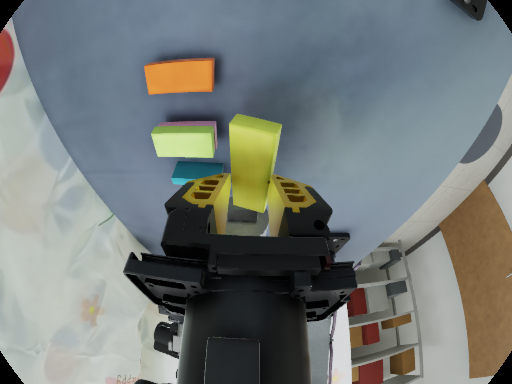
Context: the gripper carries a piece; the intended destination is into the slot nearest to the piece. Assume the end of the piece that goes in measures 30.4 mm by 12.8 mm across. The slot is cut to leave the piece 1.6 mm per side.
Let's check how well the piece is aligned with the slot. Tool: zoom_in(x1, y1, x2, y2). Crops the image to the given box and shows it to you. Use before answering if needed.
zoom_in(170, 100, 360, 290)
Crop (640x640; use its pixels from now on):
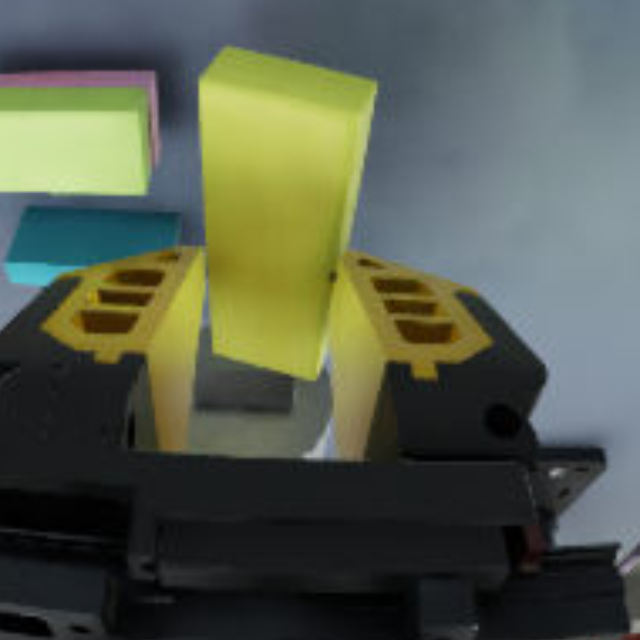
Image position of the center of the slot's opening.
(241, 392)
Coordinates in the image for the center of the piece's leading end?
(270, 351)
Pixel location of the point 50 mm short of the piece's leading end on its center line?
(278, 235)
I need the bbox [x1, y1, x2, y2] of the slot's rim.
[184, 367, 296, 413]
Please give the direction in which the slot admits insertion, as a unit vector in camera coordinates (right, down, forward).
[-0.07, 0.63, 0.78]
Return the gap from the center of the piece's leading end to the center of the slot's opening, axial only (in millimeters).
21.7 mm
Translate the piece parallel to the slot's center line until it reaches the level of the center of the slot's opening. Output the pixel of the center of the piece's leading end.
(267, 392)
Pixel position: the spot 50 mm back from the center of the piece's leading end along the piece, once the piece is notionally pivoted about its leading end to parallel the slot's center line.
(281, 223)
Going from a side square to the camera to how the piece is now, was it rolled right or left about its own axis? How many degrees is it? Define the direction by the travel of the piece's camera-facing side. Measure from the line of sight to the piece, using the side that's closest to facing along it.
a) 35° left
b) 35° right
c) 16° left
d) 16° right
c
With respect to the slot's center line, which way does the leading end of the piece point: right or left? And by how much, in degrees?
right, 1°
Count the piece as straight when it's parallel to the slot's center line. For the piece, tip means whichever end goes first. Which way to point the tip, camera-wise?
Toward the camera.
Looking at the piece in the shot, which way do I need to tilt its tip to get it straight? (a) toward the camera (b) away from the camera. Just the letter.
a
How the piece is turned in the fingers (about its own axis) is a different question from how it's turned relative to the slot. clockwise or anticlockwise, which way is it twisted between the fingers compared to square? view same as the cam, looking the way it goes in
clockwise
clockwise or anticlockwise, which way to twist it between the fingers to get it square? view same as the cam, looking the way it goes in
anticlockwise
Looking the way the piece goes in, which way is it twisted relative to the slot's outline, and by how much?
Clockwise, 16°
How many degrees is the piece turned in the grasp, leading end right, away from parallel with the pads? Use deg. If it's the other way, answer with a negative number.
0
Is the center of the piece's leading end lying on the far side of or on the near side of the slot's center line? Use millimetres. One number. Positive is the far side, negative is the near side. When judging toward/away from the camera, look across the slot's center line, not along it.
0.4
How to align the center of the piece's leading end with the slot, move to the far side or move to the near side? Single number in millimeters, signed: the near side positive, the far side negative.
0.4
